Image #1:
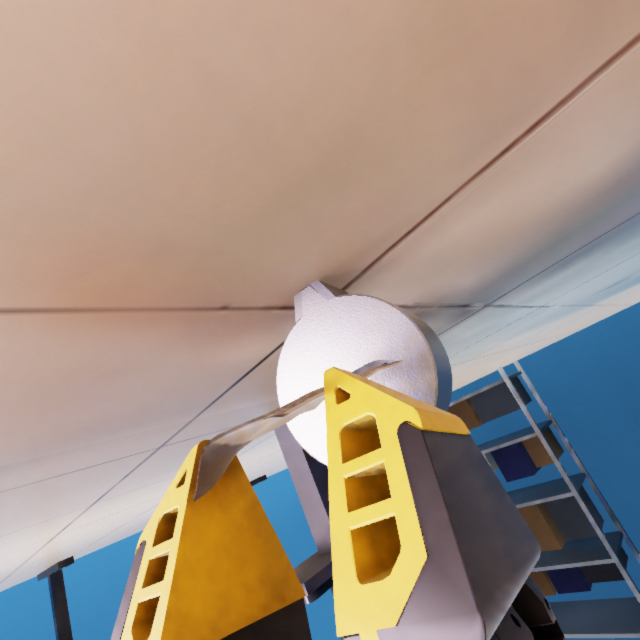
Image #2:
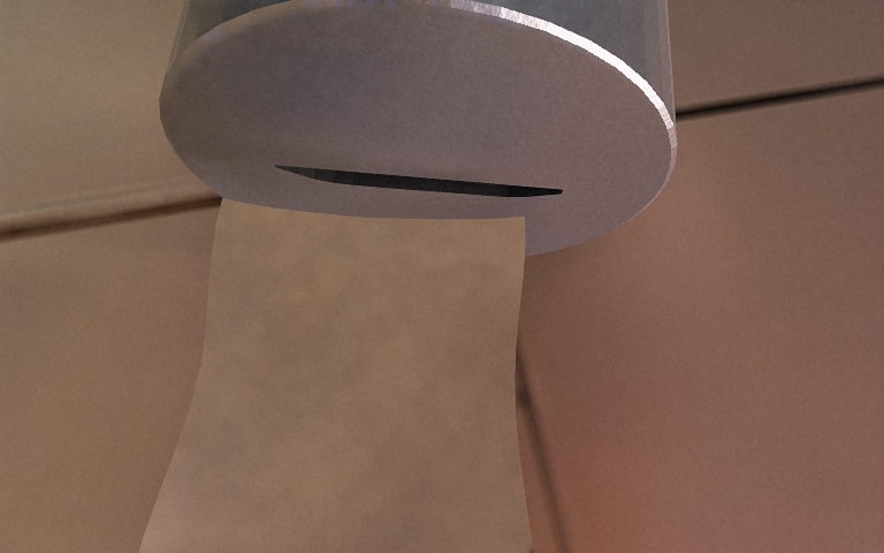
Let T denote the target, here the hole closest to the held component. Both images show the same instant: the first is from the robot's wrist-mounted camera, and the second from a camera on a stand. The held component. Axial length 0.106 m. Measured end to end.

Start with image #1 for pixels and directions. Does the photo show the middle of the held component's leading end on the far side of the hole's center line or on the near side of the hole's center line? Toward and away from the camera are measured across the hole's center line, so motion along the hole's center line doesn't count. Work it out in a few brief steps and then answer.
Image #1: leading end at (355, 382), hole at (347, 380)
Image #2: leading end at (376, 211), hole at (419, 184)
Let g be the gap along the axis, d the offset away from image #1's camera, and s the offset downward in image #1
s ≈ 1.1 mm
In image #1 it looks -4.3 mm out along the axis: 0.43 g + 0.9 d - 0.01 s = -4.3
In image #2 it looks 5.9 mm out along the axis: 0.89 g + 0.15 d - 0.43 s = 5.9
Solving: g = 8.7 mm, d = -8.9 mm
Final answer: Near side
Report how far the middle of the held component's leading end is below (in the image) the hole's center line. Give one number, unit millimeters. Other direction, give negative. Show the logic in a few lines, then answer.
Leading end at (355, 382), hole at (347, 380)
Gap along the axis ≈ 8.6 mm
Pushed straight in, it lands at (362, 381)
Its miss has a component of 2.0 px toward the bottom of the picture
Scale that way ≈ 1.87 px/mm
Offset = 2.0 / 1.87 = 1.1 mm
Final answer: +1.1
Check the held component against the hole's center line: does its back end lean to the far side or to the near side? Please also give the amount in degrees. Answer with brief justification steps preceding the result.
Leading end at (355, 382)
50 mm back along its center line: (312, 403)
If it were straight, that would be at (305, 386)
The difference has a component of 5.2 px to the near side
At about 2.15 px/mm, that's 5.2 / 2.15 = 2.4 mm
Its back end leans asin(2.4 / 50) = 3° that way, so its leading end points to the far side
Final answer: Near side, 3 degrees
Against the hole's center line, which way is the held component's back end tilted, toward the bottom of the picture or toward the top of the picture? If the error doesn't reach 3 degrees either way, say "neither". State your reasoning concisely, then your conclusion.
Leading end at (355, 382)
50 mm back along its center line: (312, 403)
If it were straight, that would be at (305, 386)
The difference has a component of 17.7 px toward the bottom of the picture
At about 2.55 px/mm, that's 17.7 / 2.55 = 6.9 mm
Its back end leans asin(6.9 / 50) = 8° that way, so its leading end points toward the top of the picture
Final answer: Down
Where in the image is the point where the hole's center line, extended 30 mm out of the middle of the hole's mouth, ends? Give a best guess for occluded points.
(320, 382)
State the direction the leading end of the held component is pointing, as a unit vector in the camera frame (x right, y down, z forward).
[0.43, -0.02, 0.90]
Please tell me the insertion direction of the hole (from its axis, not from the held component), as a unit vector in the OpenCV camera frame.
[0.49, 0.11, 0.87]
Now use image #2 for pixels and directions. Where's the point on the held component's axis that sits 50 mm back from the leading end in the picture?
(340, 490)
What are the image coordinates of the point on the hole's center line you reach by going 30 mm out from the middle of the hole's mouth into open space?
(407, 328)
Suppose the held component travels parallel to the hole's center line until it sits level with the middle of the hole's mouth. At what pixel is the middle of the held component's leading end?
(380, 171)
